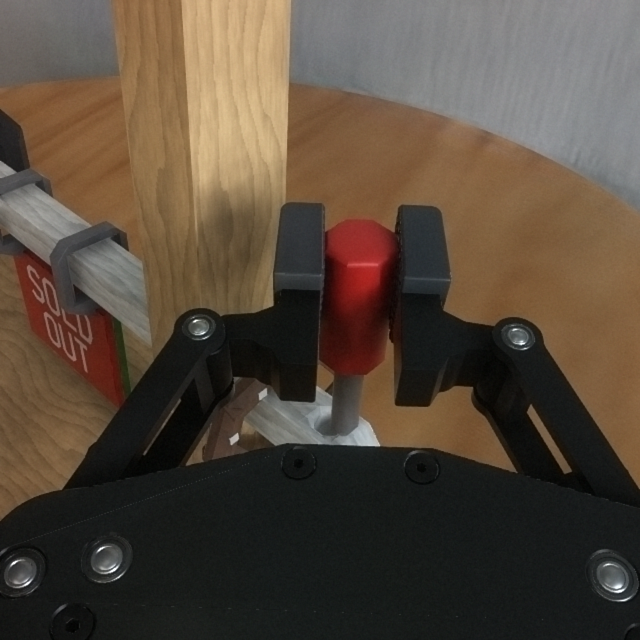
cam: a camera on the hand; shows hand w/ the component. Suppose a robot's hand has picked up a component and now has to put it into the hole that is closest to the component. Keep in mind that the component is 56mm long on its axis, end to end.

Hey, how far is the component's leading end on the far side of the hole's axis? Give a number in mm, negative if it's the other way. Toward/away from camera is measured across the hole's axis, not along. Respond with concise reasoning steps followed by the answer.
Lower end at [343, 432], hole at [328, 420]
Gap along the axis ≈ 2.5 mm
Pushed straight in, it lands at [342, 439]
Its miss has a component of 17.6 px toward the camera
Scale that way ≈ 3.23 px/mm
Offset = 17.6 / 3.23 = 5.4 mm
Answer: -5.4
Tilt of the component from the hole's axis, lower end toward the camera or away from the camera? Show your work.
If it were straight, the component would be seen about 42° from end-on
It's seen about 36° from end-on
Its upper end leans 42 - 36 = 6° toward the camera, so its lower end points away from the camera
Answer: Away
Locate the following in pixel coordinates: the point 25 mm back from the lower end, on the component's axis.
[350, 358]
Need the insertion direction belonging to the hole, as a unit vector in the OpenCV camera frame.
[-0.05, 0.77, 0.63]
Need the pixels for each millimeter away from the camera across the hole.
3.2
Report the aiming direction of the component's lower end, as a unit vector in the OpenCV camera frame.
[-0.03, 0.70, 0.71]
